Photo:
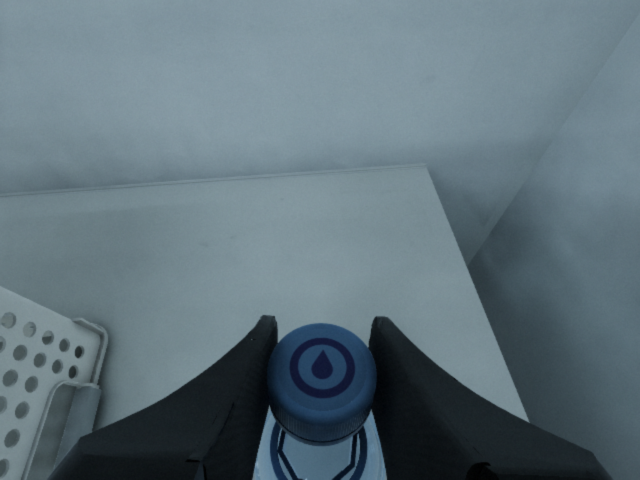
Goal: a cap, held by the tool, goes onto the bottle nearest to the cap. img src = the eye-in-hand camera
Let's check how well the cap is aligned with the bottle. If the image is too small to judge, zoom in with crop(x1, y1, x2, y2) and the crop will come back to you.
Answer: crop(180, 240, 420, 480)
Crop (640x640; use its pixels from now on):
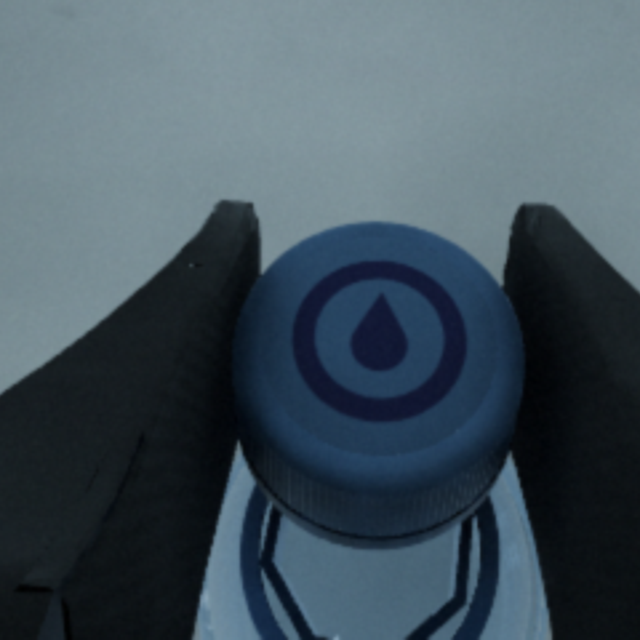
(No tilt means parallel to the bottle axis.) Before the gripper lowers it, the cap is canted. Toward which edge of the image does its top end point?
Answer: Right
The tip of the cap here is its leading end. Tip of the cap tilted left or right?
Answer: Left
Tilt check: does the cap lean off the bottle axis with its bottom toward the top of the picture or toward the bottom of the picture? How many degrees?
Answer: Down, 15°
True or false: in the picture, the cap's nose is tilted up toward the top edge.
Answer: False
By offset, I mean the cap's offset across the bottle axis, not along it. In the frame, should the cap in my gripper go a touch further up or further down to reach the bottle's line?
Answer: down
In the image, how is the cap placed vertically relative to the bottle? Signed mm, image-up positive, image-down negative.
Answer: +12.2 mm
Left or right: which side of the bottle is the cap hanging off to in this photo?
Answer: right
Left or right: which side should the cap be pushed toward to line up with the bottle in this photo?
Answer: left
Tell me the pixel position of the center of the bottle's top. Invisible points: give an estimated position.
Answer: [368, 533]
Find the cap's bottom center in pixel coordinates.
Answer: [375, 398]
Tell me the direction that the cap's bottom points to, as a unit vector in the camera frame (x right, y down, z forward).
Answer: [-0.03, 0.78, 0.63]
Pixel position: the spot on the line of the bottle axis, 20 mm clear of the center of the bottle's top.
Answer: [365, 514]
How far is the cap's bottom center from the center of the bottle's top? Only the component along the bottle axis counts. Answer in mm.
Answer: Unclear from nearly end-on: probably 6 to 19 mm. A look from the side would settle it.
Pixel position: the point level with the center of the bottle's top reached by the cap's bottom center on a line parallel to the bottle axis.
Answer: [375, 419]
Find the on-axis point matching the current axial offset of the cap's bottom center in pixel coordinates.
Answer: [366, 522]
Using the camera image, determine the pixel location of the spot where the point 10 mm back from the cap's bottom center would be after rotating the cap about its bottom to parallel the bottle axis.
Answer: [374, 378]
